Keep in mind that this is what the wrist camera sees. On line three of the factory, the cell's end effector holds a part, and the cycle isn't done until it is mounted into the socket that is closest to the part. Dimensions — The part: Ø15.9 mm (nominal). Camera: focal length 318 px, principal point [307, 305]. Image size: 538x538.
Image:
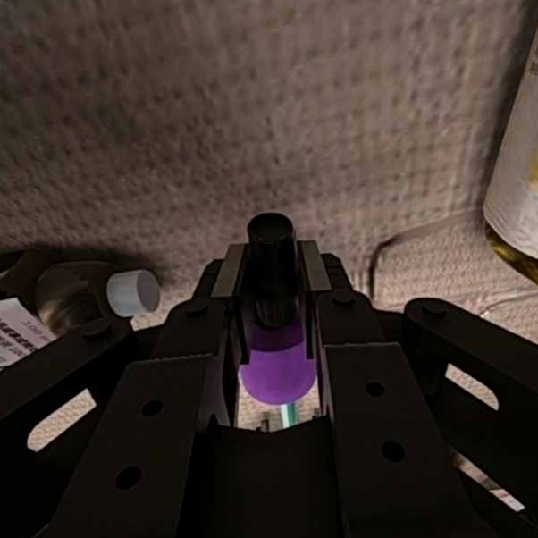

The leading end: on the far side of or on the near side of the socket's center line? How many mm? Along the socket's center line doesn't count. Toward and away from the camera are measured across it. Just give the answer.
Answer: 0 mm

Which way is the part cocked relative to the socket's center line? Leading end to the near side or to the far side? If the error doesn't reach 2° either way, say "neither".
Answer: far side
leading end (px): [278, 311]
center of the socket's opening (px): [272, 314]
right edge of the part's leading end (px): [298, 309]
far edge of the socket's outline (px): [271, 300]
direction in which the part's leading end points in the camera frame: [-0.02, 0.58, 0.82]
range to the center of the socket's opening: 12.9 cm
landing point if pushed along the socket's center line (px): [278, 313]
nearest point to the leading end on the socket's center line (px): [272, 312]
